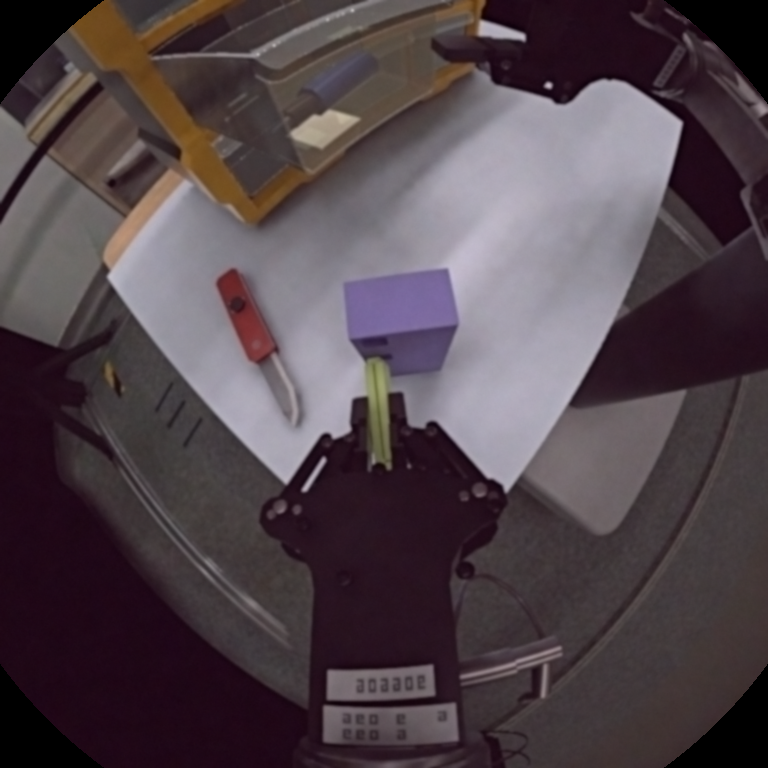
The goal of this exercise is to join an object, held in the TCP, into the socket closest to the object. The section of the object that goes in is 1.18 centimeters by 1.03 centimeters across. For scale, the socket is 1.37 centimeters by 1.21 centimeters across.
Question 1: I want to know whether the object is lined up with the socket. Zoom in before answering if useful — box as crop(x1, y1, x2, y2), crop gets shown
crop(320, 310, 450, 440)
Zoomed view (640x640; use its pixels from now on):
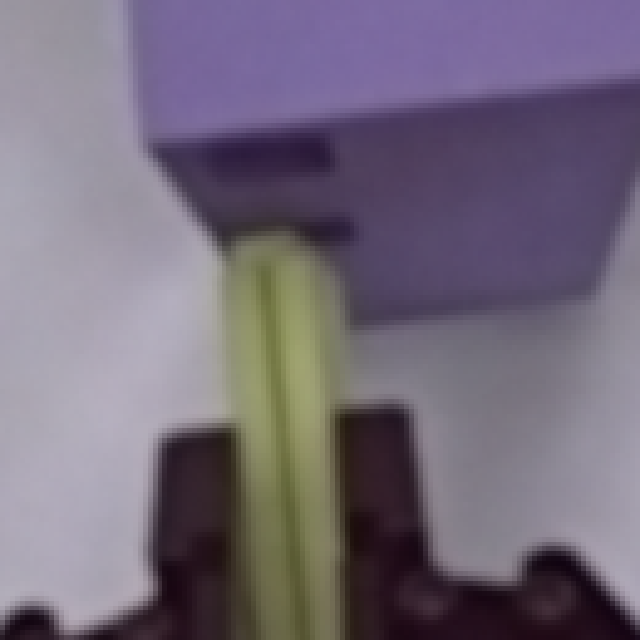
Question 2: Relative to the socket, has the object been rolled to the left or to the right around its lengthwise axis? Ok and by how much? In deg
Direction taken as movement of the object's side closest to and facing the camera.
Left, 12 deg
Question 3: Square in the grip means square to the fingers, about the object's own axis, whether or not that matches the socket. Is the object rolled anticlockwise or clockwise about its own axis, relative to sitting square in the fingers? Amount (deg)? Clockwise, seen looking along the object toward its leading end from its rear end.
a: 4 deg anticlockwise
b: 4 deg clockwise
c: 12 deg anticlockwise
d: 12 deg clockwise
c
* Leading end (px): (274, 245)
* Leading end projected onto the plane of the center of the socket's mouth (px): (271, 220)
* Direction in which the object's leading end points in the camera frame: [-0.11, -0.97, 0.22]
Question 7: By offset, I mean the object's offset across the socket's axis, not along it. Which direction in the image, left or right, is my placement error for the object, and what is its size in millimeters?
Left, 3.2 mm
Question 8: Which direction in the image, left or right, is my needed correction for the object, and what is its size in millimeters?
Right, 3.2 mm
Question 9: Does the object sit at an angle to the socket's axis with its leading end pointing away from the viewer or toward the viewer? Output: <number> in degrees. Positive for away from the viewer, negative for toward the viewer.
3
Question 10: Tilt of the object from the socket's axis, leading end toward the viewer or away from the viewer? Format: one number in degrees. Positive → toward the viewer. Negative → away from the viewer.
-3
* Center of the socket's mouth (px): (302, 235)
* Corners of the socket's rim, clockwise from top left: (240, 229), (350, 213), (359, 242), (257, 256)
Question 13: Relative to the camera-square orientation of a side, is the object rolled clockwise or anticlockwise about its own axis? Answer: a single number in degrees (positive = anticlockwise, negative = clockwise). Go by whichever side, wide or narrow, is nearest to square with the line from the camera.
18
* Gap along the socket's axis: 2.7 mm
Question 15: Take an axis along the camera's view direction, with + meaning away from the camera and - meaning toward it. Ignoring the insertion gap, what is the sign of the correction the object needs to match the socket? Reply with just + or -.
+
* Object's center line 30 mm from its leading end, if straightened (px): (306, 522)
